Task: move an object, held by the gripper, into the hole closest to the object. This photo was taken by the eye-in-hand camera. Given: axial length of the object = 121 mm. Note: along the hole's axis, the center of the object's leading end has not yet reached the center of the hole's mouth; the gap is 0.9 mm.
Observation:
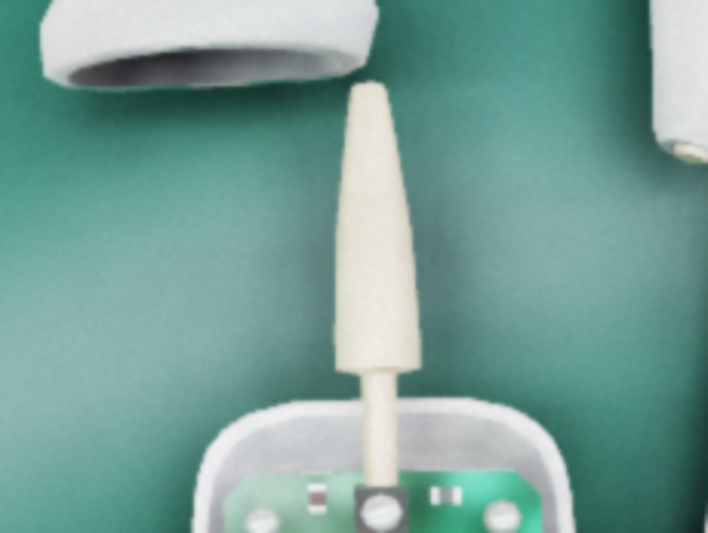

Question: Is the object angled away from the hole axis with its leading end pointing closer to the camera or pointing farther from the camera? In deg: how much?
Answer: 6° farther

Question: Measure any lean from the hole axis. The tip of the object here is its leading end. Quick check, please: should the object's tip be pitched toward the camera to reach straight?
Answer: Yes

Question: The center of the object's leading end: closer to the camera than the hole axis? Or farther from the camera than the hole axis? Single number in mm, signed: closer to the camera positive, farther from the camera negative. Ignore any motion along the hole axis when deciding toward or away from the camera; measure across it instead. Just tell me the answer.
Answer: -2

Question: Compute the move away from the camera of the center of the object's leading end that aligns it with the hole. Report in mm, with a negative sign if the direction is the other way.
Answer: -2

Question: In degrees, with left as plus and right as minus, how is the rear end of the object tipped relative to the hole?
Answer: -4°

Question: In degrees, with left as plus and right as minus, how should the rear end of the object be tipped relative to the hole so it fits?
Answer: +4°
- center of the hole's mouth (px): (200,67)
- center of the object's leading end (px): (368,88)
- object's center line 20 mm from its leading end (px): (376,314)
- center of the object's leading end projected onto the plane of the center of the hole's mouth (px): (368,78)
